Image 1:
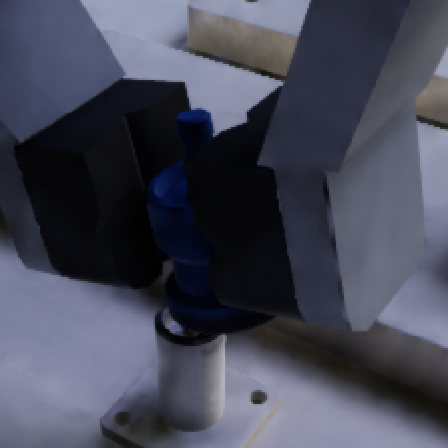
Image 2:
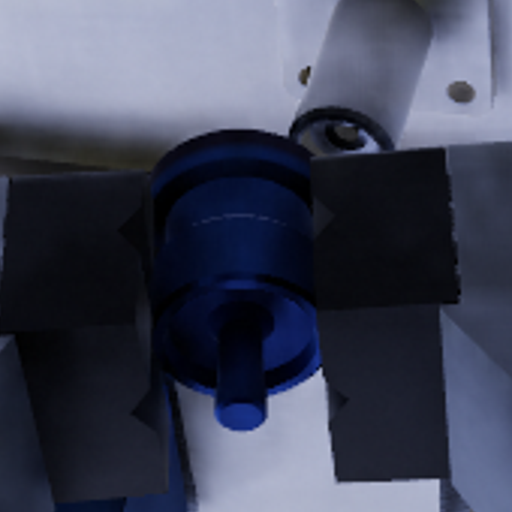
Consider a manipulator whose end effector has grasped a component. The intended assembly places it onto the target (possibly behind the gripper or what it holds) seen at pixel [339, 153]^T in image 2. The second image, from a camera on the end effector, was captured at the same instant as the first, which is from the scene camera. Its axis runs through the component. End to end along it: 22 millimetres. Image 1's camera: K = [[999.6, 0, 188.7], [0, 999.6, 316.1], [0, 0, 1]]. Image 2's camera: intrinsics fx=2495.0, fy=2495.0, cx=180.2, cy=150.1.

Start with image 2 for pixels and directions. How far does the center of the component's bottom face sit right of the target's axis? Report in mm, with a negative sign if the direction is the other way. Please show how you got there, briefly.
Leading end at (239, 194), target at (339, 153)
Gap along the axis ≈ 6.4 mm
Pushed straight on, it lands at (260, 137)
Its miss has a component of 79.8 px left
Scale that way ≈ 13.17 px/mm
Offset = 79.8 / 13.17 = 6.1 mm
Final answer: -6.1
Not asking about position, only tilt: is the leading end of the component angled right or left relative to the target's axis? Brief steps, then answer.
Leading end at (239, 194)
20 mm back along its center line: (240, 397)
If it were straight, that would be at (167, 391)
The difference has a component of 71.5 px right
At about 14.57 px/mm, that's 71.5 / 14.57 = 4.9 mm
Its tail end leans asin(4.9 / 20) = 14° that way, so its leading end points left
Final answer: Left
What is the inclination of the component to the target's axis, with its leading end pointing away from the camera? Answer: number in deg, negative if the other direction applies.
4
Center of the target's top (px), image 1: (190, 318)
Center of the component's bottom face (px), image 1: (232, 298)
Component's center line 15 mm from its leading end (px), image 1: (205, 176)
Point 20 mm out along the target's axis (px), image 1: (189, 175)
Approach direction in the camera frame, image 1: [0.01, 0.75, 0.66]
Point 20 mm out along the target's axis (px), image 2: (276, 342)
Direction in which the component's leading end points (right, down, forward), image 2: [0.01, -0.68, 0.73]
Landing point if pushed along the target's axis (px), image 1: (231, 341)
